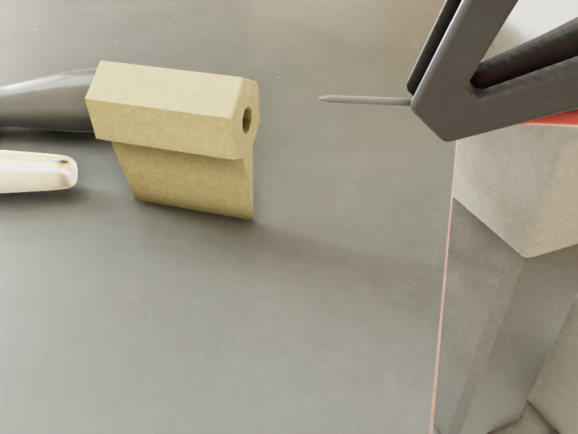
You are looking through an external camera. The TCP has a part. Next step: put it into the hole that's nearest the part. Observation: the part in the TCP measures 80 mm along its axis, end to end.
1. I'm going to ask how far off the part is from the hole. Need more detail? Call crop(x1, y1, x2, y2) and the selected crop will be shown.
crop(130, 0, 420, 290)
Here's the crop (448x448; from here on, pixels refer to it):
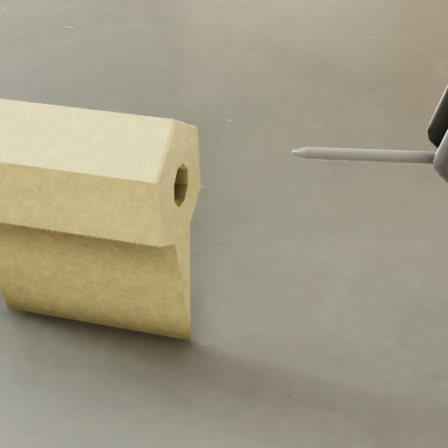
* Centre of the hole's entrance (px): (181, 185)
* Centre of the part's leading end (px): (292, 152)
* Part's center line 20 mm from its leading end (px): (401, 156)
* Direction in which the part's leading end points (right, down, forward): [-0.96, -0.10, 0.28]
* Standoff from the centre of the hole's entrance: 20 mm
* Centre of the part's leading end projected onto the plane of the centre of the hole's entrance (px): (188, 139)
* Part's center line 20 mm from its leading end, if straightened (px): (401, 166)

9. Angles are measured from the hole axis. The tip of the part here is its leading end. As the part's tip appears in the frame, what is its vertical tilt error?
Tip tilted down

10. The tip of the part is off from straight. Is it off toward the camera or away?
away

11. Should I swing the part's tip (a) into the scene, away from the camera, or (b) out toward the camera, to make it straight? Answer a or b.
b
